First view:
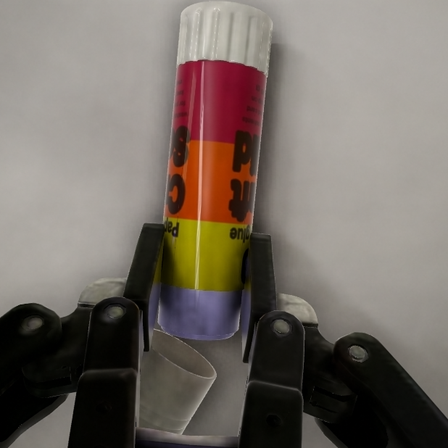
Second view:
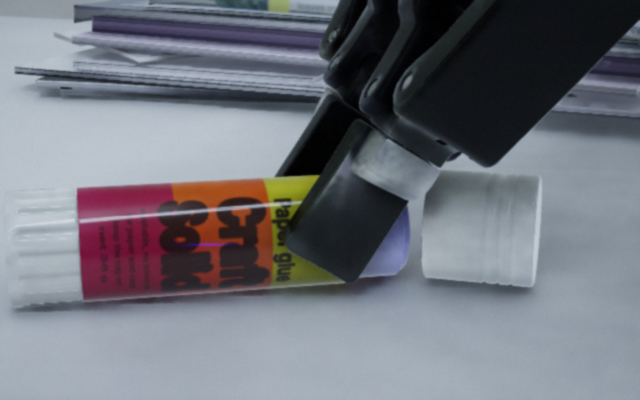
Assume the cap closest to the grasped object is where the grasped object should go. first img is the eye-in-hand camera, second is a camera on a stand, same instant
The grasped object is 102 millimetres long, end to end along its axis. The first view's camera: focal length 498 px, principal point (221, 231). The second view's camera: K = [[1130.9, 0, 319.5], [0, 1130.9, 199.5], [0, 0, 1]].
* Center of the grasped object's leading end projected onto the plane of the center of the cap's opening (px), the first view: (183, 353)
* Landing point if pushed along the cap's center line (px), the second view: (430, 227)
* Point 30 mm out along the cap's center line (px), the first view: (227, 274)
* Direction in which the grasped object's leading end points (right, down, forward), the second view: [0.98, -0.06, 0.20]
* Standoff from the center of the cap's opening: 9 mm
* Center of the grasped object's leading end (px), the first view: (197, 330)
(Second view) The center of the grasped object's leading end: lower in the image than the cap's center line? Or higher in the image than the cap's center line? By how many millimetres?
1 mm lower
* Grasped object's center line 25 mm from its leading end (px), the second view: (307, 230)
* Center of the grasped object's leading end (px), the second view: (398, 224)
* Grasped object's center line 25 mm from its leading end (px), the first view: (204, 256)
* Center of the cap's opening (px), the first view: (179, 352)
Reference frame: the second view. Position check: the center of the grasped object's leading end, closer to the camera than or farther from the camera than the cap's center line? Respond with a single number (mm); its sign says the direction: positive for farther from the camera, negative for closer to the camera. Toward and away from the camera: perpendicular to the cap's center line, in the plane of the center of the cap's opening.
2
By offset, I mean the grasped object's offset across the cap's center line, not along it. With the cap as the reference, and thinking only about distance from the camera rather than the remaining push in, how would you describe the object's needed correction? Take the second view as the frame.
Closer to the camera
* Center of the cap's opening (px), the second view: (429, 223)
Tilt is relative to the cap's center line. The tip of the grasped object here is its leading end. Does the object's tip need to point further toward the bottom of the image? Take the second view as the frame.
Yes
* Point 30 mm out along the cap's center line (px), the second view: (320, 215)
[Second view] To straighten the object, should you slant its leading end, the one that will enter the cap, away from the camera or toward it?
toward
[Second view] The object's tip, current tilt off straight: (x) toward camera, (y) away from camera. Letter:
y
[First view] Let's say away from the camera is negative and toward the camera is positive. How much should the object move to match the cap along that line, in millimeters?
+2 mm
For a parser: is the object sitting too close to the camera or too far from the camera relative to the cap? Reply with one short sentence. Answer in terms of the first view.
It is too far from the camera.
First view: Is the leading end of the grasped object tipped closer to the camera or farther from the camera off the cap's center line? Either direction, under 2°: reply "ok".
Farther
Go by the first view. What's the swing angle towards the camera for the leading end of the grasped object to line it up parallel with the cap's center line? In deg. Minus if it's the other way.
3
